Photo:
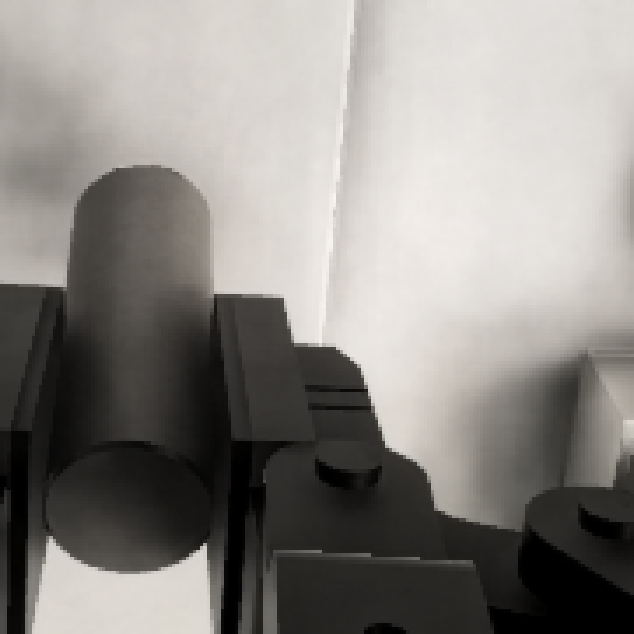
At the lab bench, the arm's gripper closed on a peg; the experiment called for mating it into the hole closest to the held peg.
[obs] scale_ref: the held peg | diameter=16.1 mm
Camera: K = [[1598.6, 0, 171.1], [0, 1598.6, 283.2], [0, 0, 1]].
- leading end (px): (142, 223)
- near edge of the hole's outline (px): (143, 164)
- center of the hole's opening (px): (142, 228)
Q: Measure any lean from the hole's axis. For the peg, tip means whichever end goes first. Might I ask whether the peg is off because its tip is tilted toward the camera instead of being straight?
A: Yes
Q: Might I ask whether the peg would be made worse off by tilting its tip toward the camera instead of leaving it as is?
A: Yes
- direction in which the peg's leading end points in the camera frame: [0.01, -0.56, 0.83]
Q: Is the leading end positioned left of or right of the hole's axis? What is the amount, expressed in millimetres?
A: 0.0 mm
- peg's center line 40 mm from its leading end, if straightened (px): (139, 380)
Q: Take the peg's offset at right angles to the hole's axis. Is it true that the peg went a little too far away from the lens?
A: No
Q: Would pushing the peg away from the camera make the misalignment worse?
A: No
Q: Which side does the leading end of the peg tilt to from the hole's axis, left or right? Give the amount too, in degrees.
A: right, 1 degree
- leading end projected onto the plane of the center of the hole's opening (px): (143, 182)
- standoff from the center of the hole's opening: 14.0 mm
